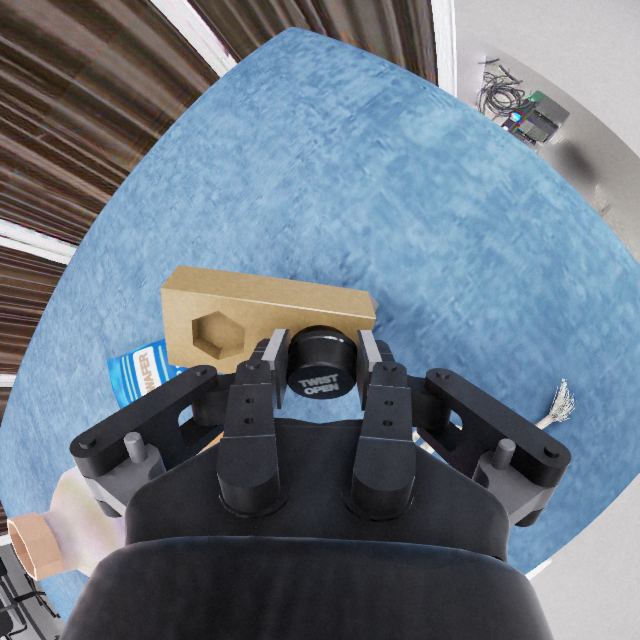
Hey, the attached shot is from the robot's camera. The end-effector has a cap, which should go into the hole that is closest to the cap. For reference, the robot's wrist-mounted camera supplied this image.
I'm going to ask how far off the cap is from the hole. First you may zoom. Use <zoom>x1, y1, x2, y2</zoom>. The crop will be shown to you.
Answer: <zoom>200, 200, 400, 400</zoom>
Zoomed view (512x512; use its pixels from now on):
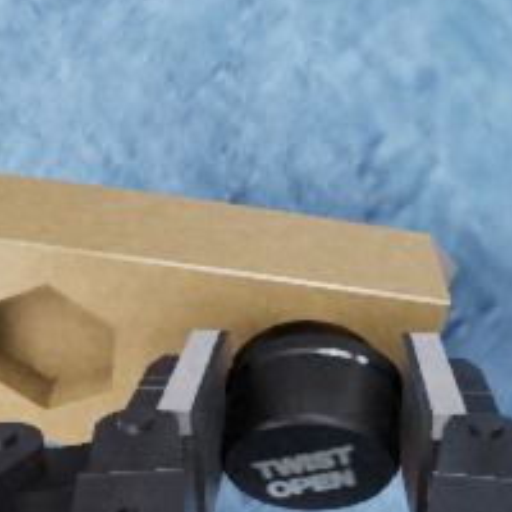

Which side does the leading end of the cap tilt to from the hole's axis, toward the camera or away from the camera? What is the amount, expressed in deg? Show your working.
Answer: If it were straight, the cap would be seen about 40° from end-on
It's seen about 54° from end-on
Its rear end leans 54 - 40 = 14° away from the camera, so its leading end points toward the camera
=> toward, 14°

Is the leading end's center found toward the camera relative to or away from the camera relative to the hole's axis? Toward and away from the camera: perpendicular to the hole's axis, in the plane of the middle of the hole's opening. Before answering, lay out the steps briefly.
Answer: Leading end at (314, 391), hole at (305, 385)
Gap along the axis ≈ 18.8 mm
Pushed straight in, it lands at (310, 332)
Its miss has a component of 52.8 px toward the camera
Scale that way ≈ 3.86 px/mm
Offset = 52.8 / 3.86 = 13.7 mm
=> toward

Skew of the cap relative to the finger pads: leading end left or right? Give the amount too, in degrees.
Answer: 0°

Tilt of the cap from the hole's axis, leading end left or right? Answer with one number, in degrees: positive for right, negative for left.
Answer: 4

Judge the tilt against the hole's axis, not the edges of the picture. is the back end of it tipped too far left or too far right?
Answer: left

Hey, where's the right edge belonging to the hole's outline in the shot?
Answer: (385, 380)

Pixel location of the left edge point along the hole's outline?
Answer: (226, 389)

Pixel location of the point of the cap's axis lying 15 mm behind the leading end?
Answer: (312, 461)

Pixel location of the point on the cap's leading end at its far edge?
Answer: (318, 440)

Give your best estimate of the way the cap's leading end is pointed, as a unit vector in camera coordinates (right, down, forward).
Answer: [0.03, -0.74, 0.67]

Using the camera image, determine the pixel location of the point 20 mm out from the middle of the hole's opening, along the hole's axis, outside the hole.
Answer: (309, 450)

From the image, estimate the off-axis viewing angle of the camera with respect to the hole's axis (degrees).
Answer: 39°

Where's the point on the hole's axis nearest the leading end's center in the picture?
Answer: (309, 446)
